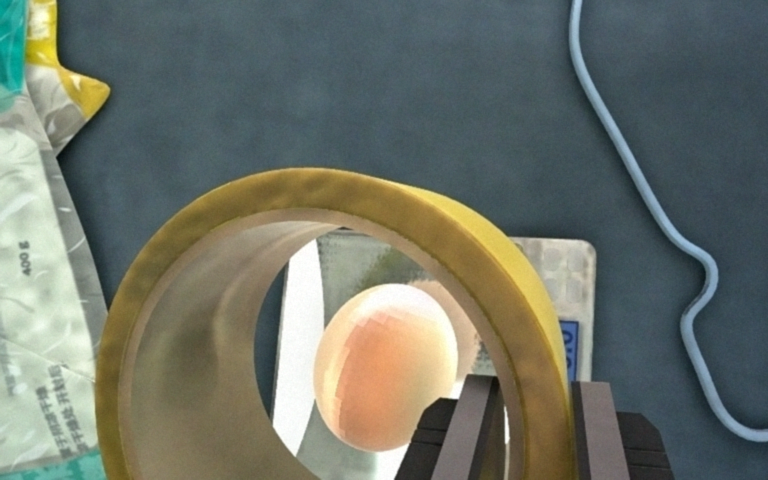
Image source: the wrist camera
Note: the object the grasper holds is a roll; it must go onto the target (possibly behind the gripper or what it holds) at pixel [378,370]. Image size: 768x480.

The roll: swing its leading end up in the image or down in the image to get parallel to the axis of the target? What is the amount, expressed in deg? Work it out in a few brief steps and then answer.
Leading end at (379, 363)
50 mm back along its center line: (304, 422)
If it were straight, that would be at (348, 388)
The difference has a component of 36.8 px down in the image
At about 5.14 px/mm, that's 36.8 / 5.14 = 7.2 mm
Its rear end leans asin(7.2 / 50) = 8° that way, so its leading end points up in the image
Answer: down, 8°

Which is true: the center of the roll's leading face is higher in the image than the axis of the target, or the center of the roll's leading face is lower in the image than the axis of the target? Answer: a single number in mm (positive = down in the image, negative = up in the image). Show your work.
Leading end at (379, 363), target at (378, 370)
Gap along the axis ≈ 16.1 mm
Pushed straight on, it lands at (385, 357)
Its miss has a component of 13.1 px up in the image
Scale that way ≈ 3.24 px/mm
Offset = 13.1 / 3.24 = 4.0 mm
Answer: -4.0

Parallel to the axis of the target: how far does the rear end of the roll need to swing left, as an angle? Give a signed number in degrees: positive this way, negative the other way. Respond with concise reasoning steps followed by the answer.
Leading end at (379, 363)
50 mm back along its center line: (304, 422)
If it were straight, that would be at (348, 388)
The difference has a component of 45.1 px left
At about 4.91 px/mm, that's 45.1 / 4.91 = 9.2 mm
Its rear end leans asin(9.2 / 50) = 11° that way, so its leading end points right
Answer: -11

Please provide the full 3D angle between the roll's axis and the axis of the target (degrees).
13°
